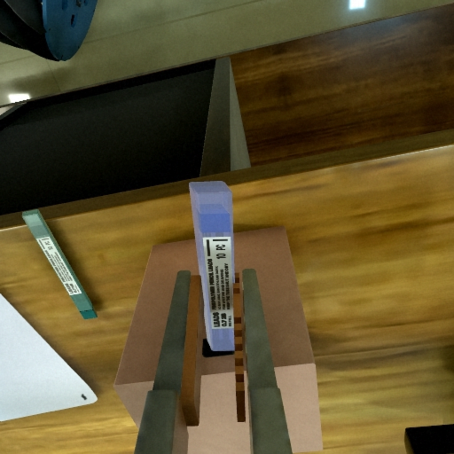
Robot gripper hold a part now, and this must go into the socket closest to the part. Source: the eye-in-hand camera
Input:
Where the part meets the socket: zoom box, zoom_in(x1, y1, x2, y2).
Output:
zoom_in(150, 260, 300, 410)
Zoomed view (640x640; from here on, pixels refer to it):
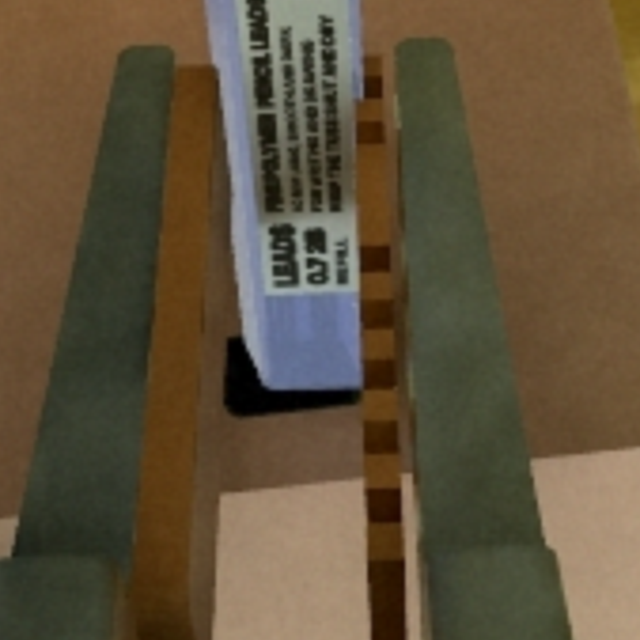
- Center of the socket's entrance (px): [283, 370]
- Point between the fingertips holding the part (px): [290, 122]
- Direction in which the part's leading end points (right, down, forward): [0.03, 0.76, 0.65]
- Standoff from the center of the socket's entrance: 4.2 mm
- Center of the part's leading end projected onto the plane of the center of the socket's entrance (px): [316, 394]
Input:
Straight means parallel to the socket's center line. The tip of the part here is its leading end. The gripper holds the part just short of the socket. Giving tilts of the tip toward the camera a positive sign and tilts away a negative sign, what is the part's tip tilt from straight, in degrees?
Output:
-8.4°
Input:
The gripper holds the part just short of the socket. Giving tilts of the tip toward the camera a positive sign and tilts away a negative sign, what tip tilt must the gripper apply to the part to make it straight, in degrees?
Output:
+8.4°
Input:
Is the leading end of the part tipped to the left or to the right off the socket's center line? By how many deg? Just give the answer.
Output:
Left, 6.7 degrees
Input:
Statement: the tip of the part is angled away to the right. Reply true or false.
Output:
false
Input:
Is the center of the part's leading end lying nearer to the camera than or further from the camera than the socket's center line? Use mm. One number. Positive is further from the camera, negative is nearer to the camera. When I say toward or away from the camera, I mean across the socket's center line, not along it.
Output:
-3.5
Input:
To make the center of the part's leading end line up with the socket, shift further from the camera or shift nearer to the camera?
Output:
Further
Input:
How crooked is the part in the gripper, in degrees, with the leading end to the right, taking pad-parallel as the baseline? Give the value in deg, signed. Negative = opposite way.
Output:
-0.4
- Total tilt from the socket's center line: 10.8 degrees
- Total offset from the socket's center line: 4.1 mm
